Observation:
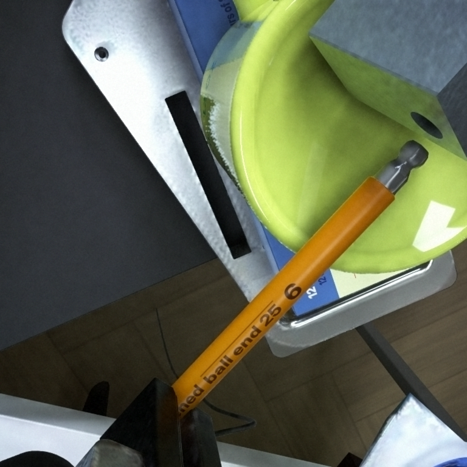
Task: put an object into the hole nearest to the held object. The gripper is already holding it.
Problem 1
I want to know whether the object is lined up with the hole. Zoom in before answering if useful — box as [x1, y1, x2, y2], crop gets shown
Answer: [287, 60, 467, 240]
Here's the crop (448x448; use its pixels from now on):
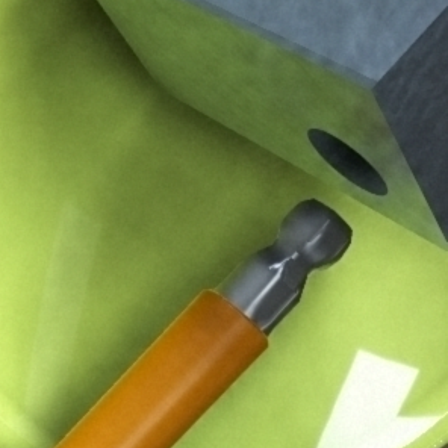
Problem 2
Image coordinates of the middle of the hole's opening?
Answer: (347, 162)
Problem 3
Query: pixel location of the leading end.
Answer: (332, 216)
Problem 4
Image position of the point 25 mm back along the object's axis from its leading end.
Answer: (133, 425)
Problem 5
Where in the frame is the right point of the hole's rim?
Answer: (386, 194)
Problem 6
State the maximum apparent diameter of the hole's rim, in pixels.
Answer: 101 px
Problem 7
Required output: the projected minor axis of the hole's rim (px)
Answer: 27 px
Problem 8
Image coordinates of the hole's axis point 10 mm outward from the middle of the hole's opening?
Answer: (261, 255)
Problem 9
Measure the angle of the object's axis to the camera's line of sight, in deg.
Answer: 78°
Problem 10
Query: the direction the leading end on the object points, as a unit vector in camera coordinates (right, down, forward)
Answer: [0.67, -0.73, -0.15]
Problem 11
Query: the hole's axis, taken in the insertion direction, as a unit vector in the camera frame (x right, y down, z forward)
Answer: [0.66, -0.74, -0.15]
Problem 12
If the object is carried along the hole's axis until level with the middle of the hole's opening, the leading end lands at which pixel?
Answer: (352, 194)
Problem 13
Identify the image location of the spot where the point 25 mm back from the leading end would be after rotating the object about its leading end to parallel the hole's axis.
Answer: (136, 428)
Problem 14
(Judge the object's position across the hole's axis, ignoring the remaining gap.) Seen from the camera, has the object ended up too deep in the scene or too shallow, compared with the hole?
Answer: Too deep
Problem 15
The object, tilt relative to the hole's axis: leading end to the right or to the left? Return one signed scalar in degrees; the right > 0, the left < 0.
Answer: 1
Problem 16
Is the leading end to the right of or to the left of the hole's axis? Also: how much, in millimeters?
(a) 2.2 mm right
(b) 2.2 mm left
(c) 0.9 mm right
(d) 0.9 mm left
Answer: a
